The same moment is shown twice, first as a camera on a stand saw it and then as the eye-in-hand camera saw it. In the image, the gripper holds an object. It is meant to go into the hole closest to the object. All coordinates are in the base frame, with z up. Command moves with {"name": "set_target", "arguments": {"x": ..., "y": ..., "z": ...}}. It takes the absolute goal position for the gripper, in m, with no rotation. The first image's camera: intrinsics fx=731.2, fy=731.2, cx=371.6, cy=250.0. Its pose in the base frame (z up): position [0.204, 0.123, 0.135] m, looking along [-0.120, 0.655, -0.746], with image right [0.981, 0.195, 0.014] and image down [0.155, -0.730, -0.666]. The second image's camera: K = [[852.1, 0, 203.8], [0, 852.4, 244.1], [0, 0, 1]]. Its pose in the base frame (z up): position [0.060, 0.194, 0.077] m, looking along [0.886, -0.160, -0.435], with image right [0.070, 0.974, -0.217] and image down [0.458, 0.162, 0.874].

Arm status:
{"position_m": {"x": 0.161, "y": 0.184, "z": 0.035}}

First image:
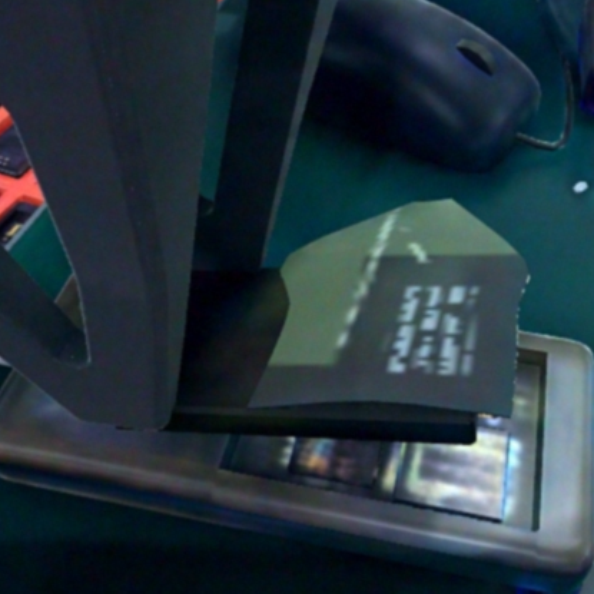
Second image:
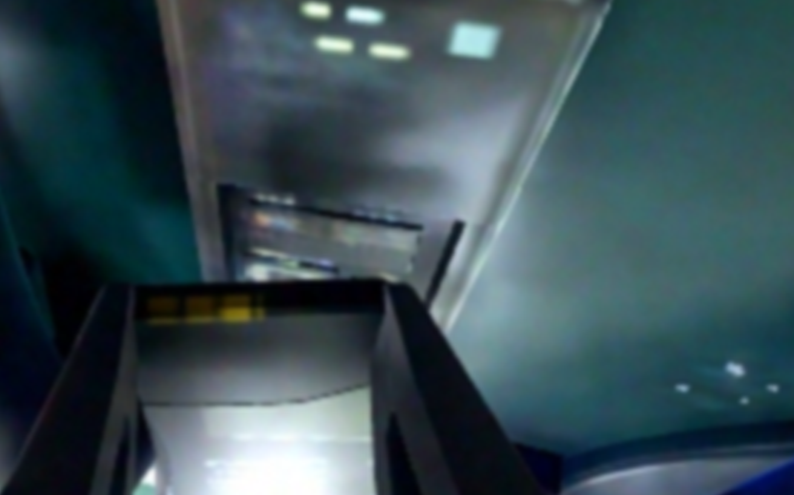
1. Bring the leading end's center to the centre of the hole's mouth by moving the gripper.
{"name": "set_target", "arguments": {"x": 0.173, "y": 0.191, "z": 0.011}}
